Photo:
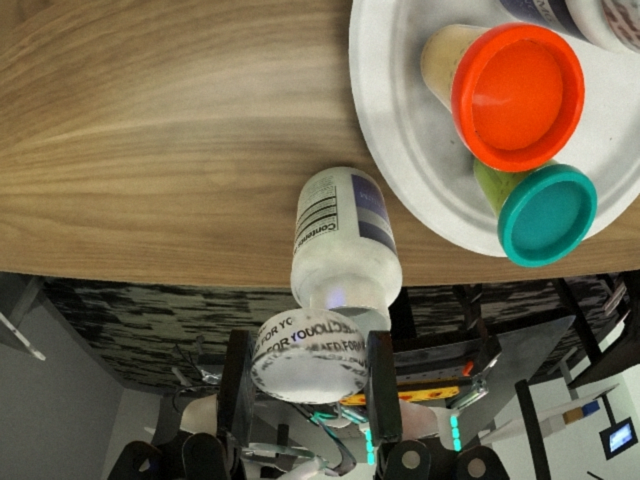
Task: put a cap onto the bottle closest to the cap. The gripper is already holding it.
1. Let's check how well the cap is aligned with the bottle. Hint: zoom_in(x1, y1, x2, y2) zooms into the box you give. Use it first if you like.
zoom_in(160, 220, 420, 480)
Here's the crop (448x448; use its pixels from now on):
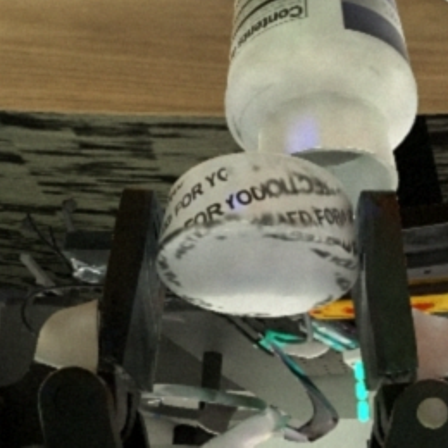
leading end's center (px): (259, 206)
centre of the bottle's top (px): (326, 189)
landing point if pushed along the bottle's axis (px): (260, 191)
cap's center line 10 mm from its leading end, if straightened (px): (258, 249)
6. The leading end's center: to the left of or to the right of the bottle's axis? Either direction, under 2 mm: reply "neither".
left
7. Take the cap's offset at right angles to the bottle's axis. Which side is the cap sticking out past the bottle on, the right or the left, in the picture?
left
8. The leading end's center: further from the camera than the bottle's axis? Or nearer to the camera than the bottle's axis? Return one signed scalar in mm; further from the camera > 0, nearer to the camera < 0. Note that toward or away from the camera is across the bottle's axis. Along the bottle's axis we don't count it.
0.5
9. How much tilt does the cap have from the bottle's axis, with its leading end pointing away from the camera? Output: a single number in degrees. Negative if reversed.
5
